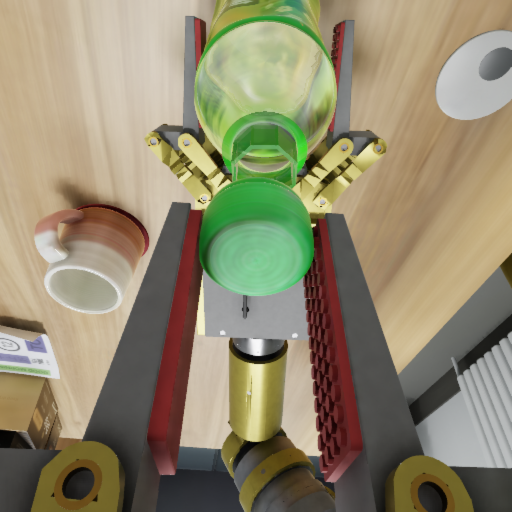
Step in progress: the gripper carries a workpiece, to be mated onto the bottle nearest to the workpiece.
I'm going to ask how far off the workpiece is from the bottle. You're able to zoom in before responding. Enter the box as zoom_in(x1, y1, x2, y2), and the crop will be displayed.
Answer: zoom_in(110, 0, 410, 300)
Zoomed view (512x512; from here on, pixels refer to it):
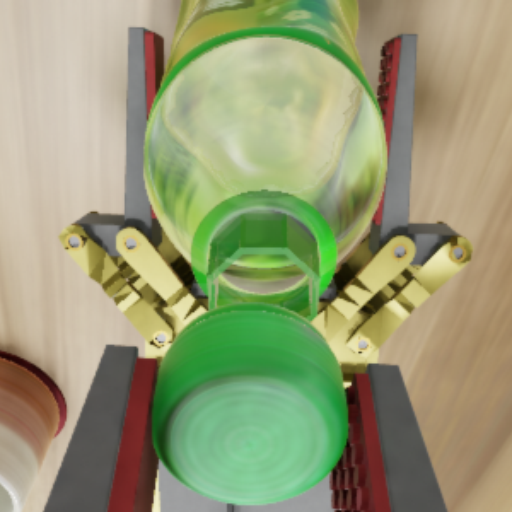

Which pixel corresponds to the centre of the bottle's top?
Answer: [263, 297]

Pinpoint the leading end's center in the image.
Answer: [250, 375]

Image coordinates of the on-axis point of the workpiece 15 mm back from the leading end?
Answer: [249, 435]

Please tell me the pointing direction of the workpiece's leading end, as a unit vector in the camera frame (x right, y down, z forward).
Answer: [0.01, -0.66, 0.75]

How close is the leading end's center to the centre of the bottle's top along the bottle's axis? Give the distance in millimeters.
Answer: 33 mm

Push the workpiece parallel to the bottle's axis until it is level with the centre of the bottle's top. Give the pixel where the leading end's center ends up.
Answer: [253, 266]

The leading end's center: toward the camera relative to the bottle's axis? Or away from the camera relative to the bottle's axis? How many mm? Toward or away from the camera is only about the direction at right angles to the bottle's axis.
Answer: toward, 7 mm

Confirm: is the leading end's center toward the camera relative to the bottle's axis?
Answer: yes

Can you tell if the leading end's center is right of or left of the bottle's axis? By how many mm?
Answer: left, 2 mm

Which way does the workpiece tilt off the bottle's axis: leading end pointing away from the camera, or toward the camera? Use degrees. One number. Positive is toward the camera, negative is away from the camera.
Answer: -6

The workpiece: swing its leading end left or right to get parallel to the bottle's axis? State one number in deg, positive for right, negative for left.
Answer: 1

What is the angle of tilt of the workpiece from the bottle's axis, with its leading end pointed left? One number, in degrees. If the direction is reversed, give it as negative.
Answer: 1
